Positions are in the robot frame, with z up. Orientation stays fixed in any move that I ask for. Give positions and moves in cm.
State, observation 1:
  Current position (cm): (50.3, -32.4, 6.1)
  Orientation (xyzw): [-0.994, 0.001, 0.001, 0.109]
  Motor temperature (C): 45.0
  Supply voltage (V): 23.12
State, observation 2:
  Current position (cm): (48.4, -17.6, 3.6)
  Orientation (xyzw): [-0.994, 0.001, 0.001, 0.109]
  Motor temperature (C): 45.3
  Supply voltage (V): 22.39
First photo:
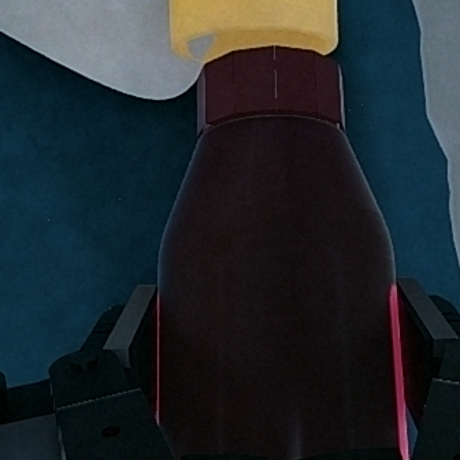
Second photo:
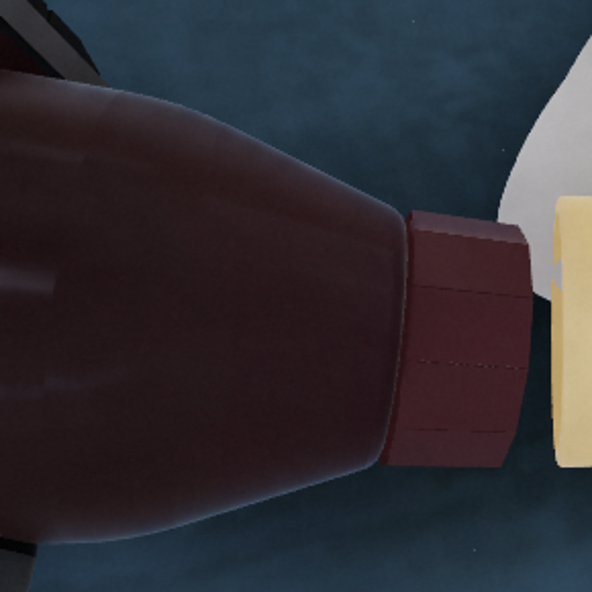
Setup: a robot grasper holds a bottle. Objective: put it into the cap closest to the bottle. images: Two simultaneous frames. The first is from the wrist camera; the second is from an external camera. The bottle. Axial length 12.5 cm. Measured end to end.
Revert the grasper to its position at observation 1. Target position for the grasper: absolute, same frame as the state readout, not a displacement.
(50.3, -32.4, 6.1)
